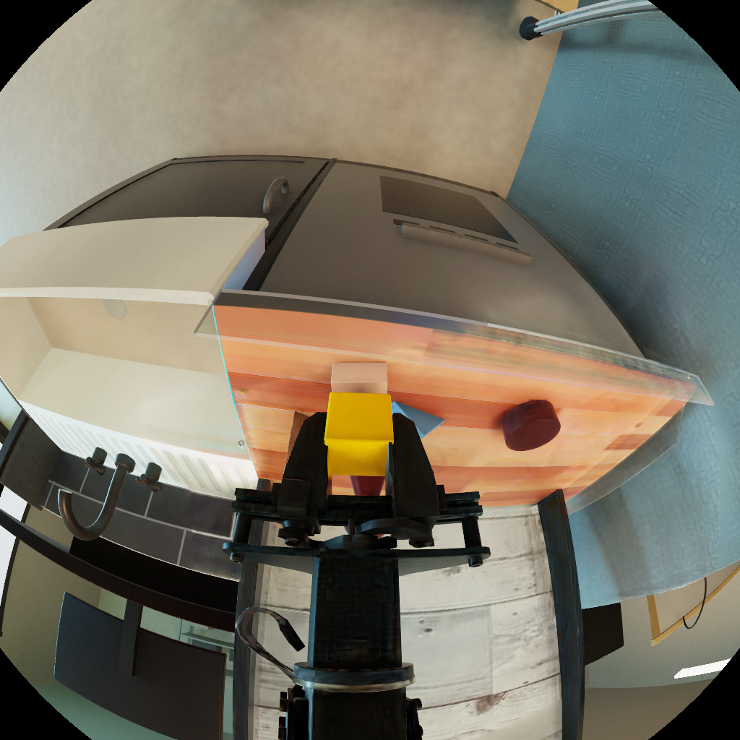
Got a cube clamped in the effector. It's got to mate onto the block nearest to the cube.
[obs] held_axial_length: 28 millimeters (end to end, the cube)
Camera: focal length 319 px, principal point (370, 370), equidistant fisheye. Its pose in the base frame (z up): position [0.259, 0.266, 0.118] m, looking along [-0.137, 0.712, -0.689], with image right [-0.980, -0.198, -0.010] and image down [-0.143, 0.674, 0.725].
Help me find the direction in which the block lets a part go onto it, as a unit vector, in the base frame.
[0.00, 0.00, -1.00]
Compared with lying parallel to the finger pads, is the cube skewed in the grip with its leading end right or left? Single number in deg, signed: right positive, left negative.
0
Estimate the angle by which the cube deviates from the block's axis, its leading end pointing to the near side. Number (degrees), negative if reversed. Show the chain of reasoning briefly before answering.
If it were straight, the cube would be seen about 54° from end-on
It's seen about 49° from end-on
Its rear end leans 54 - 49 = 5° to the near side, so its leading end points to the far side
=> -5
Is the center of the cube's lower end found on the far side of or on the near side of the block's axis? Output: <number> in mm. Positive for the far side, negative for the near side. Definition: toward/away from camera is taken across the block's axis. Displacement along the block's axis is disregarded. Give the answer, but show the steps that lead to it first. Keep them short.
Leading end at (359, 412), block at (359, 400)
Gap along the axis ≈ 11.3 mm
Pushed straight on, it lands at (360, 394)
Its miss has a component of 5.9 px to the near side
Scale that way ≈ 1.2 px/mm
Offset = 5.9 / 1.2 = 4.9 mm
=> -4.9
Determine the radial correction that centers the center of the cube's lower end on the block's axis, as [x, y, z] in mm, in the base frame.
[-0.6, 4.9, 0.0]
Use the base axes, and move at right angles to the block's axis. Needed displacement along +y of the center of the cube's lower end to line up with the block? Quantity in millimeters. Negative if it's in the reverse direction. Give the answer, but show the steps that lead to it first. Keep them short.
Move right ≈ -0.2 mm, along [-0.99, -0.15, 0.00]
Move to the far side ≈ 4.9 mm, along [-0.15, 0.99, 0.00]
y: -0.2 × -0.15 + 4.9 × 0.99 = 4.9 mm
=> 4.9
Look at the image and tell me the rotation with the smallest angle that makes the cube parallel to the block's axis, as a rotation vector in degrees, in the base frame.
[-6, 0, 0]
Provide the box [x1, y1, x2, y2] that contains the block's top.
[330, 381, 388, 416]
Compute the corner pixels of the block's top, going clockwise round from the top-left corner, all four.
(330, 381), (388, 382), (385, 416), (335, 415)
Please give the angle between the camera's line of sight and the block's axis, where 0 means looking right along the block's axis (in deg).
52
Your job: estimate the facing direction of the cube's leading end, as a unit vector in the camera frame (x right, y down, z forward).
[0.00, -0.66, 0.75]
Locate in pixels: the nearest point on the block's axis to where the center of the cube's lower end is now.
(359, 417)
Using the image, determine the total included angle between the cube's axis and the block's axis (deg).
6
